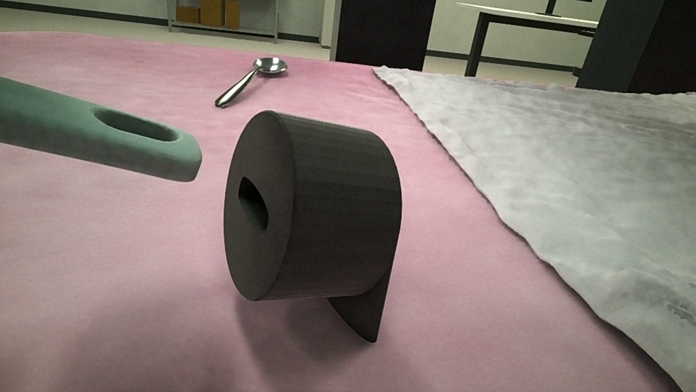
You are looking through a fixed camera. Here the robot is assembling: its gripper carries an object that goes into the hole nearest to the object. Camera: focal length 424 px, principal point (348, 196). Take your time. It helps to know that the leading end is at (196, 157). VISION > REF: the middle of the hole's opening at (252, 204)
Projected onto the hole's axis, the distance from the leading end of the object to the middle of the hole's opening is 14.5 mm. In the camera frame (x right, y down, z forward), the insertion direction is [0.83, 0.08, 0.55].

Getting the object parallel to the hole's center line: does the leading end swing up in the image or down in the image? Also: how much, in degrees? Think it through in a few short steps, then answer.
Leading end at (196, 157)
30 mm back along its center line: (46, 117)
If it were straight, that would be at (42, 138)
The difference has a component of 20.1 px up in the image
At about 5.03 px/mm, that's 20.1 / 5.03 = 4.0 mm
Its back end leans asin(4.0 / 30) = 8° that way, so its leading end points down in the image
Answer: 8° up
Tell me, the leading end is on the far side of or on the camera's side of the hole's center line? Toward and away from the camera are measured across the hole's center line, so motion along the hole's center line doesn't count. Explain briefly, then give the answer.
Leading end at (196, 157), hole at (252, 204)
Gap along the axis ≈ 14.5 mm
Pushed straight in, it lands at (254, 164)
Its miss has a component of 1.8 px away from the camera
Scale that way ≈ 1.39 px/mm
Offset = 1.8 / 1.39 = 1.3 mm
Answer: Far side
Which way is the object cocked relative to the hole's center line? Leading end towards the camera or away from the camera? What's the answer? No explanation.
Away
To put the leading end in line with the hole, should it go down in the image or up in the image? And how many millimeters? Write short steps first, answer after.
Leading end at (196, 157), hole at (252, 204)
Gap along the axis ≈ 14.5 mm
Pushed straight in, it lands at (254, 164)
Its miss has a component of 39.7 px up in the image
Scale that way ≈ 3.89 px/mm
Offset = 39.7 / 3.89 = 10.2 mm
Answer: 10.2 mm down
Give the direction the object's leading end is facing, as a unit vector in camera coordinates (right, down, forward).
[0.77, 0.21, 0.60]
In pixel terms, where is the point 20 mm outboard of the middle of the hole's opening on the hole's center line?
(169, 198)
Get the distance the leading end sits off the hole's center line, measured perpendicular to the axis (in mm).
10.3
